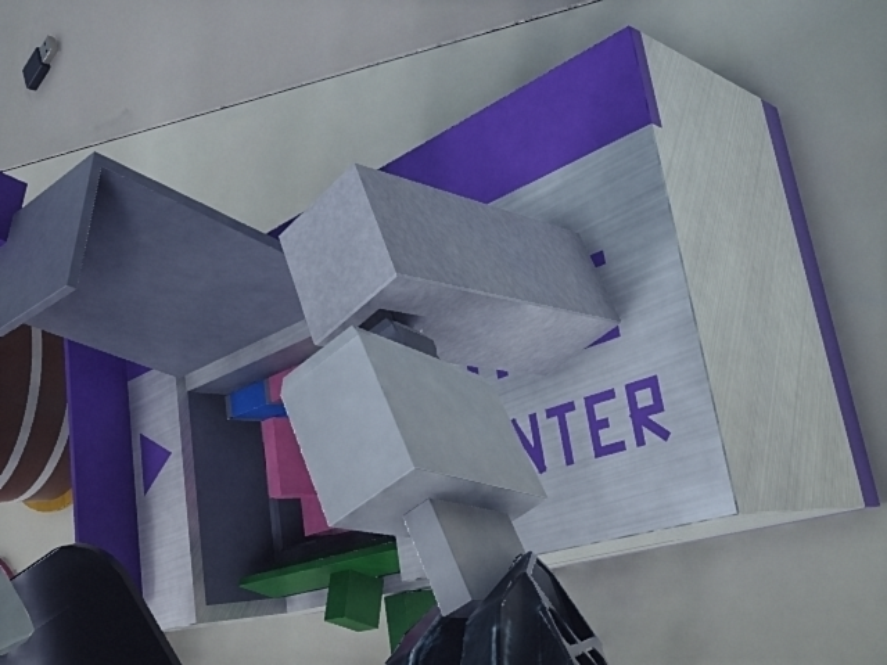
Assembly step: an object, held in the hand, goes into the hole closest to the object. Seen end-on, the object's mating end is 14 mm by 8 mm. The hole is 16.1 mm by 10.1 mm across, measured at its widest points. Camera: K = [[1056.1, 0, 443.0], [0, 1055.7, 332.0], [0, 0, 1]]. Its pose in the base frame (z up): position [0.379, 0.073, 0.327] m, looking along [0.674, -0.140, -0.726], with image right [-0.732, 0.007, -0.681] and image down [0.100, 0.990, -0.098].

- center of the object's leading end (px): [392, 331]
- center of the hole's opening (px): [391, 327]
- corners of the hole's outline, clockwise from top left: [346, 335], [379, 308], [435, 318], [403, 344]
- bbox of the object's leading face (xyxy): [361, 313, 423, 347]
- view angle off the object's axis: 60°
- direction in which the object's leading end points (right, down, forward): [-0.38, -0.80, 0.47]
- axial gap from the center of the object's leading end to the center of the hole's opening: 4 mm
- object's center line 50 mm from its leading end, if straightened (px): [481, 573]
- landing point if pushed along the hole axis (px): [386, 315]

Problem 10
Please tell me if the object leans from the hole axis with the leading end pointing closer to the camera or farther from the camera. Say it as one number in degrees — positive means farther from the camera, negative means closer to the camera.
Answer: 3

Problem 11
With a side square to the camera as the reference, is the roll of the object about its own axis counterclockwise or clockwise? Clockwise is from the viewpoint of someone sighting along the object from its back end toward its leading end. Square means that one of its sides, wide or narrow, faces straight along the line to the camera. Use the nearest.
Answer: counterclockwise

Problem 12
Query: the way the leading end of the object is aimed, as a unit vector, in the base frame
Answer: [0.52, -0.86, -0.01]

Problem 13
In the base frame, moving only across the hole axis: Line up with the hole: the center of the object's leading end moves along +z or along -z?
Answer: -z

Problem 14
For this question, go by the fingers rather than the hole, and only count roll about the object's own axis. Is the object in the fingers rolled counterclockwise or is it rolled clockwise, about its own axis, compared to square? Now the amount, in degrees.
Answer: 0°

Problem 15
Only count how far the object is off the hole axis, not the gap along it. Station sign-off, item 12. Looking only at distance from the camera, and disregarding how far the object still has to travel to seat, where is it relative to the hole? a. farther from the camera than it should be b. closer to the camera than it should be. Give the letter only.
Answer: b

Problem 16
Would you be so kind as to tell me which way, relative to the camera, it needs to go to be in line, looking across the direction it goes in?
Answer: Away from the camera

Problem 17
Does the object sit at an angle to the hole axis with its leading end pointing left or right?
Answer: left

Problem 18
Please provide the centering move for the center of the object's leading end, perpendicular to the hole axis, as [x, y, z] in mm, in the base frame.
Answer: [3.2, 1.6, -4.4]

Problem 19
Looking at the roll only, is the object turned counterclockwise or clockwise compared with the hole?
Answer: clockwise
